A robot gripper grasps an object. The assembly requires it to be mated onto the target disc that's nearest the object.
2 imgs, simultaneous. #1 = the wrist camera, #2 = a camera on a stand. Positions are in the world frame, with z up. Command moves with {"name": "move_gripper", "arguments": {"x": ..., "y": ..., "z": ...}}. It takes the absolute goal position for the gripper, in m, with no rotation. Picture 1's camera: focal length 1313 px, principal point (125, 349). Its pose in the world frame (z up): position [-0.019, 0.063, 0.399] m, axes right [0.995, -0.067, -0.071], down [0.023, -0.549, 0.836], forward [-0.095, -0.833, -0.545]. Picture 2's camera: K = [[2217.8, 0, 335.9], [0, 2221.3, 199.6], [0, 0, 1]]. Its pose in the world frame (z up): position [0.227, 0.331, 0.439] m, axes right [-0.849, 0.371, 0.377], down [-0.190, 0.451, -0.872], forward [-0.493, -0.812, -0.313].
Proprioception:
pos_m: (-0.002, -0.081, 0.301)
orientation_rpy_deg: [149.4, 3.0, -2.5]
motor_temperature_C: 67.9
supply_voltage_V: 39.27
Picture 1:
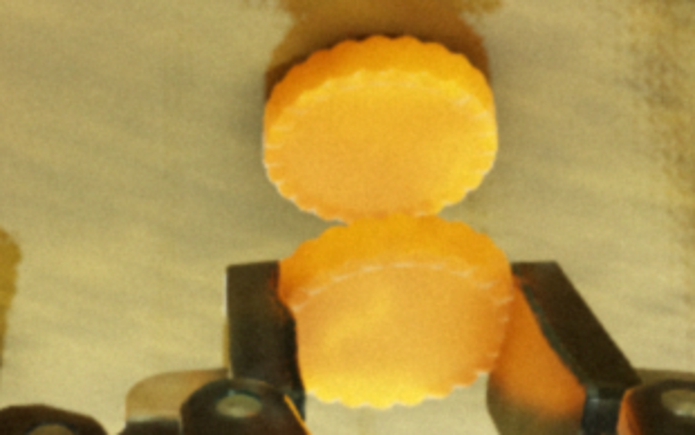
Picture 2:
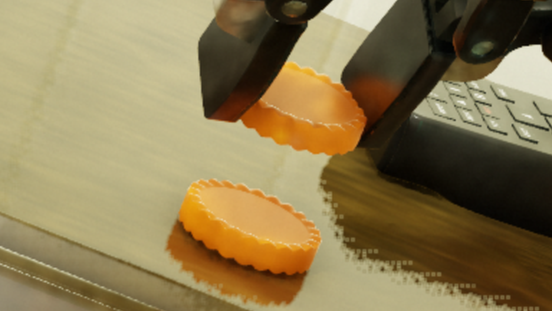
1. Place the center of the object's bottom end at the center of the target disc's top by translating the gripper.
{"name": "move_gripper", "arguments": {"x": -0.002, "y": -0.079, "z": 0.278}}
